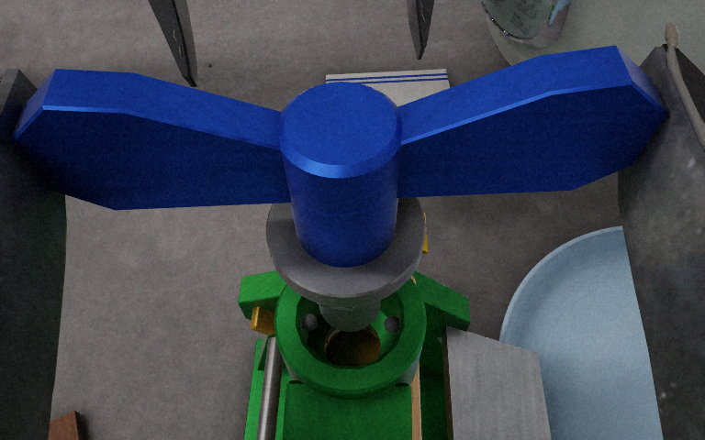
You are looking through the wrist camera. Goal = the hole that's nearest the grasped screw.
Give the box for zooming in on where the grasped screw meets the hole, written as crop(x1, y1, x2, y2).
crop(210, 170, 450, 410)
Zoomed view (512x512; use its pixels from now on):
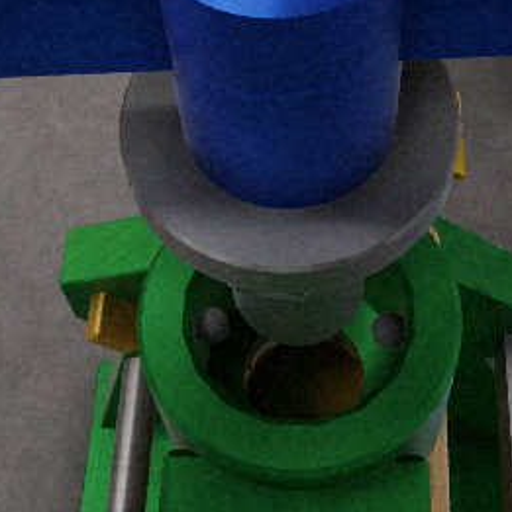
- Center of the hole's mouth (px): [298, 311]
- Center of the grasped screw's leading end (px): [299, 289]
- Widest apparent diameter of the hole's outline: 220 px
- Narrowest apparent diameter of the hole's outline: 203 px
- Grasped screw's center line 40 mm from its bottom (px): [284, 33]
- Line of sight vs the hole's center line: 23°
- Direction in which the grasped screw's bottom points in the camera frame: [0.02, 0.54, 0.84]
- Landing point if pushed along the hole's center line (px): [299, 291]
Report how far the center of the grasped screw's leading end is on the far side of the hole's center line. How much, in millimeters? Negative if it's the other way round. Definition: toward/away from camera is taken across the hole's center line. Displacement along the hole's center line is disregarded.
2
